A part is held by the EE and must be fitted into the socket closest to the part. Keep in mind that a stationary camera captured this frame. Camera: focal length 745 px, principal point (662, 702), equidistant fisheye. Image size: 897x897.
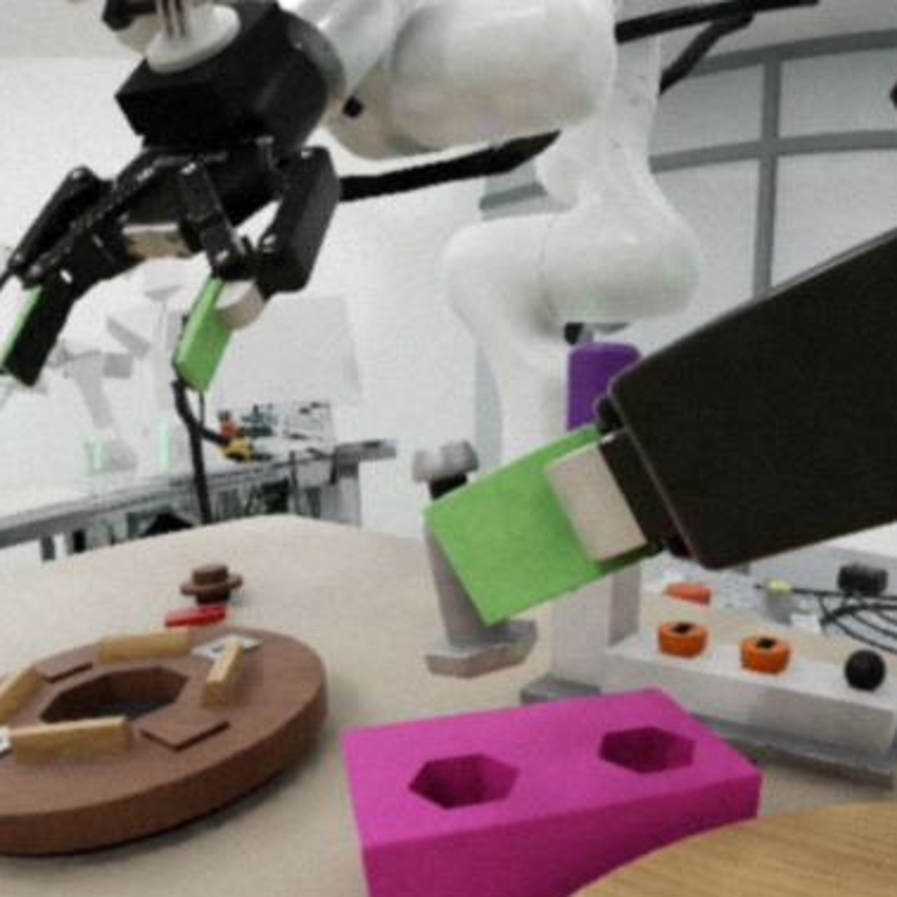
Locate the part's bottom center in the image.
(485, 659)

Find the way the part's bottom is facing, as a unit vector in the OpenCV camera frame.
[0.14, 0.91, 0.39]

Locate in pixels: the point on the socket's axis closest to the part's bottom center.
(457, 665)

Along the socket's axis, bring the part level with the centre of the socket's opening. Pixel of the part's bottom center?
(490, 771)

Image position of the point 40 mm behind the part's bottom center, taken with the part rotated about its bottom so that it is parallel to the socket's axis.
(483, 440)

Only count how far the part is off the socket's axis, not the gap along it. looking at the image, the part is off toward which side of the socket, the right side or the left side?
the right side

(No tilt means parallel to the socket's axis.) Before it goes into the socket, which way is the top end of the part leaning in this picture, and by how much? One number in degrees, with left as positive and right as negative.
11°

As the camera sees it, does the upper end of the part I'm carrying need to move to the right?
Yes

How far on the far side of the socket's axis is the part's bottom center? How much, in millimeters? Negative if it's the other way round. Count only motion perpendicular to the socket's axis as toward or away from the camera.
2.5

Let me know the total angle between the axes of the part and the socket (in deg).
11 degrees
